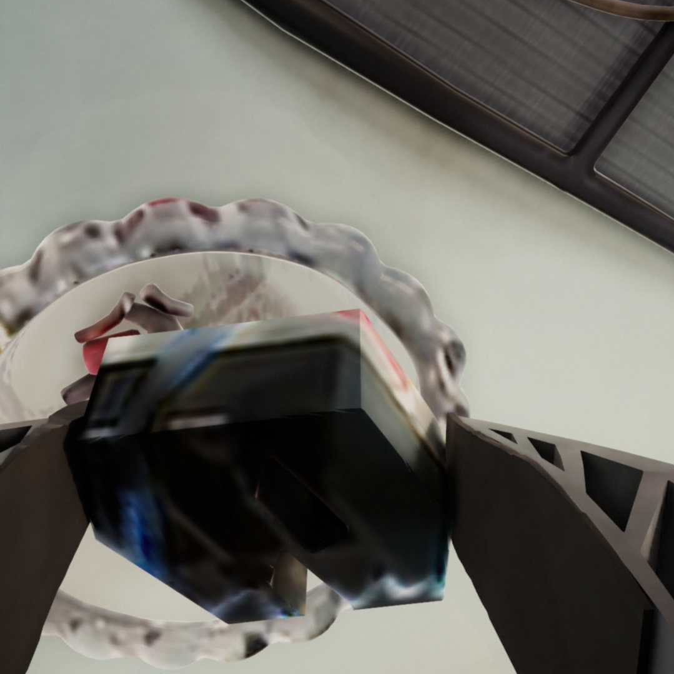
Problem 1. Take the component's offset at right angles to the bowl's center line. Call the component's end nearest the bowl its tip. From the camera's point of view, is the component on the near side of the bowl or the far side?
The near side.
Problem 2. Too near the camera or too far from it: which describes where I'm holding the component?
Too near the camera.
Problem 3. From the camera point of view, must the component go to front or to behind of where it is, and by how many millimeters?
To behind, 11.8 mm
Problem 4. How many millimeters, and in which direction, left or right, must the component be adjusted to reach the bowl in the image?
11.6 mm, left
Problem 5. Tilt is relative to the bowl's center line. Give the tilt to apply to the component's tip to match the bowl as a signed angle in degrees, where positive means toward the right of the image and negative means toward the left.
-9°
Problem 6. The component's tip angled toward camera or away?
toward
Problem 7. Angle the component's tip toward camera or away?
away
